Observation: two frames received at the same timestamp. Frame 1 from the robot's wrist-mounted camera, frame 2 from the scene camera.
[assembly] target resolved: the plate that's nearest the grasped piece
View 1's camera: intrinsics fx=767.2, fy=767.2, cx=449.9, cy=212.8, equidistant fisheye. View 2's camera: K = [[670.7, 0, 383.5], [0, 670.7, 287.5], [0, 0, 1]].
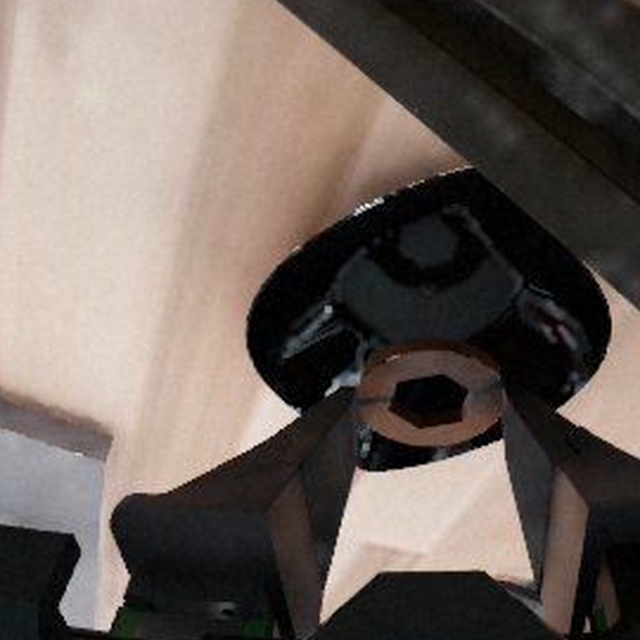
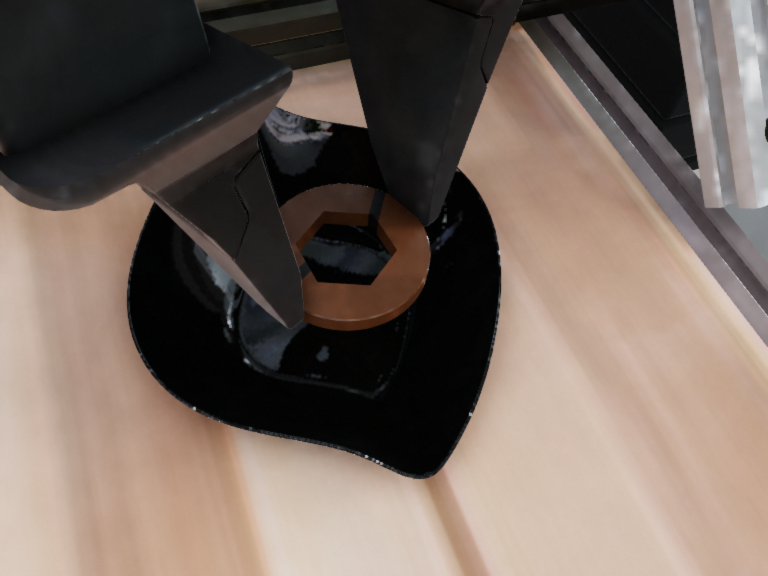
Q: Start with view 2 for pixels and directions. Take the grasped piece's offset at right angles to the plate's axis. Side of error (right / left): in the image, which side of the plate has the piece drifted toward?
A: Right
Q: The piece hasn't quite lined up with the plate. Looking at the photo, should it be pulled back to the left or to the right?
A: It should be pulled back to the left.
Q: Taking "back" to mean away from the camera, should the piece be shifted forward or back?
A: back
